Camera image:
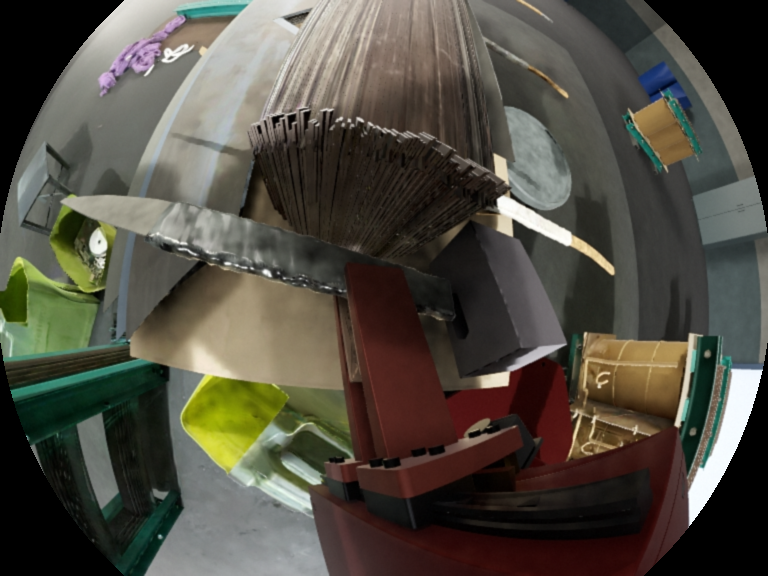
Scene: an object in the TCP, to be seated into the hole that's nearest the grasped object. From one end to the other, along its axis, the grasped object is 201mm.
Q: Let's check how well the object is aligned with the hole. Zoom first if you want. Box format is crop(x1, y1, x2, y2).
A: crop(250, 160, 490, 400)
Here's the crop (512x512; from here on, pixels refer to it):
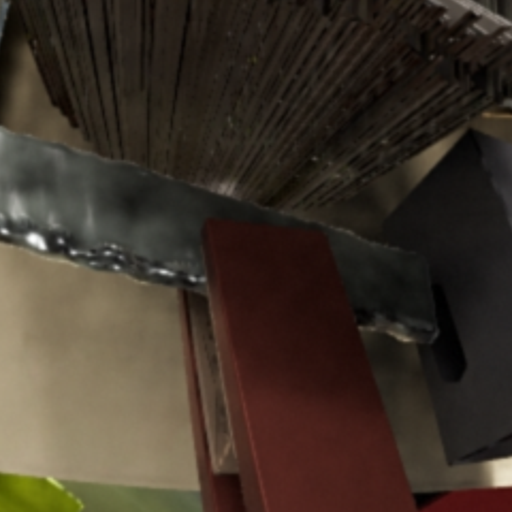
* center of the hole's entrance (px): (441, 333)
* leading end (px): (428, 300)
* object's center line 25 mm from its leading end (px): (328, 272)
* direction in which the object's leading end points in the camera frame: [0.91, 0.25, 0.34]
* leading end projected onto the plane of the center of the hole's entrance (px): (441, 301)

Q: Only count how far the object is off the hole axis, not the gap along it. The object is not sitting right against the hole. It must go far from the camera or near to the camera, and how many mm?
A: Near to the camera, by 1 mm.

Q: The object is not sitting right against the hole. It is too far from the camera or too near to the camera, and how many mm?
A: Too far from the camera, by 1 mm.

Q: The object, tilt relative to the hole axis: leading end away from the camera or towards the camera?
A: towards

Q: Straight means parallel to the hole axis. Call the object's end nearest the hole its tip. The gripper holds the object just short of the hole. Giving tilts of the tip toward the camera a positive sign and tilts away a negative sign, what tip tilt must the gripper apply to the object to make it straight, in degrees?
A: -6°

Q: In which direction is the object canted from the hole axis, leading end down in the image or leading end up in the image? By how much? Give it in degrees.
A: 8 deg down

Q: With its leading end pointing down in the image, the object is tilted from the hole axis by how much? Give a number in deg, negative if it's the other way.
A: 8
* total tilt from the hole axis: 10 deg
